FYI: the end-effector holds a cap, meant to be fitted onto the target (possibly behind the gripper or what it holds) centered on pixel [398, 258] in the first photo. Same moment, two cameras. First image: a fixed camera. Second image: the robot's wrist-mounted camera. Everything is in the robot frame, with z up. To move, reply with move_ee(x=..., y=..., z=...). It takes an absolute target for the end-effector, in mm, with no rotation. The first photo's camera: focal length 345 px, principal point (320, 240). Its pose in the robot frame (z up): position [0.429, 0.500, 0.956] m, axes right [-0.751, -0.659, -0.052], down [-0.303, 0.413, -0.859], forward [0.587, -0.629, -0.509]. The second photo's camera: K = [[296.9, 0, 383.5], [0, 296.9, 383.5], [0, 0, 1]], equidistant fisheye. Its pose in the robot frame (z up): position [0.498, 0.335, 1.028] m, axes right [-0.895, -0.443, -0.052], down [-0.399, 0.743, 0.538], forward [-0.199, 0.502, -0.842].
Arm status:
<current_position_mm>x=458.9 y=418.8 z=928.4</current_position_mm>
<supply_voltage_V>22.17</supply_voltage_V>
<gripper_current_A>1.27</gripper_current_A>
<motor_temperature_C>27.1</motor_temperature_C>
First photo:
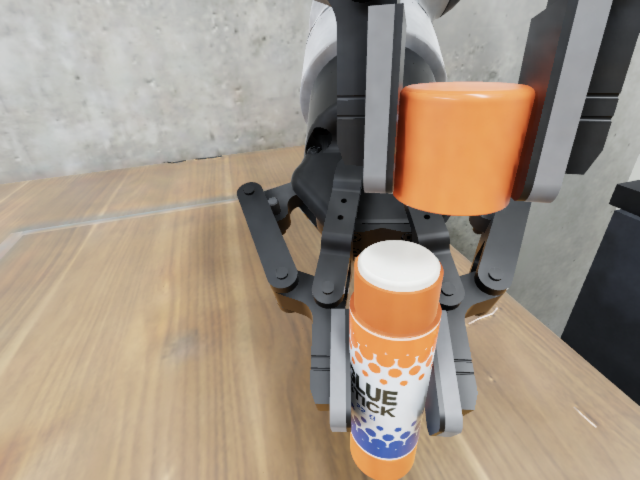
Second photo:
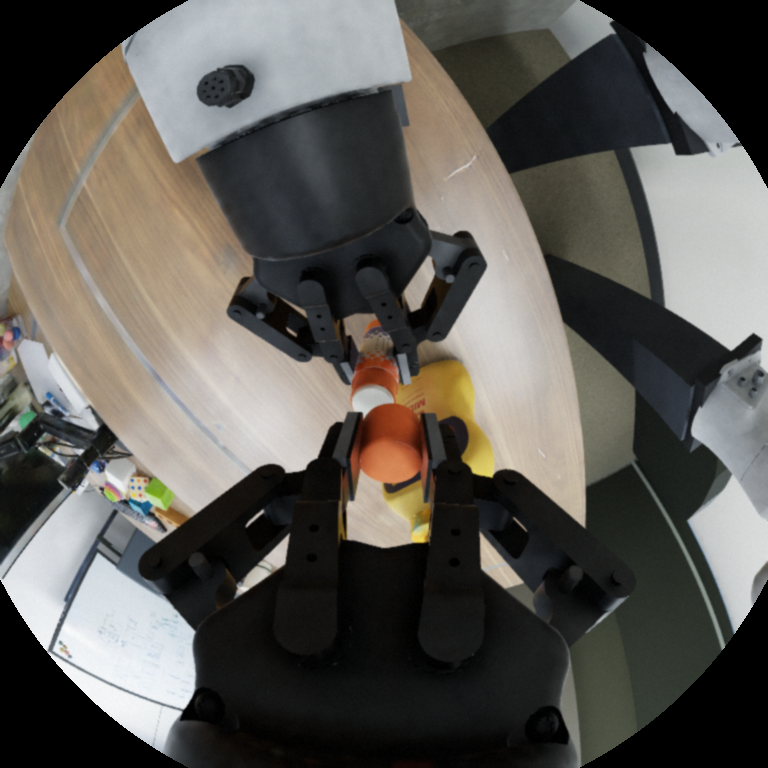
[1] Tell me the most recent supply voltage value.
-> 22.17 V
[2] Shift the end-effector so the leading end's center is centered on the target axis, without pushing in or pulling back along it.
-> move_ee(x=467.8, y=425.3, z=928.4)
